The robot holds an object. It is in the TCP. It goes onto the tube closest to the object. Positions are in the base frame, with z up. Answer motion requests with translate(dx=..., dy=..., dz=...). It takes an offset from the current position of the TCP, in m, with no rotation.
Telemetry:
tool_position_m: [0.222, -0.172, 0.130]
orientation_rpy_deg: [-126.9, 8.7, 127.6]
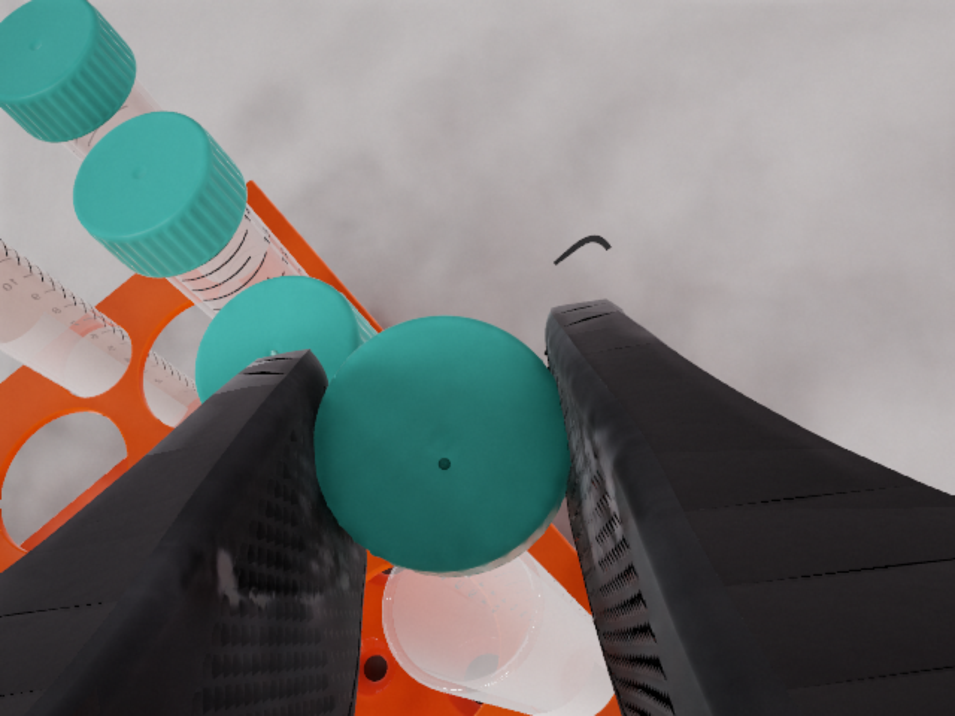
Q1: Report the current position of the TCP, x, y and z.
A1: [0.222, -0.172, 0.130]
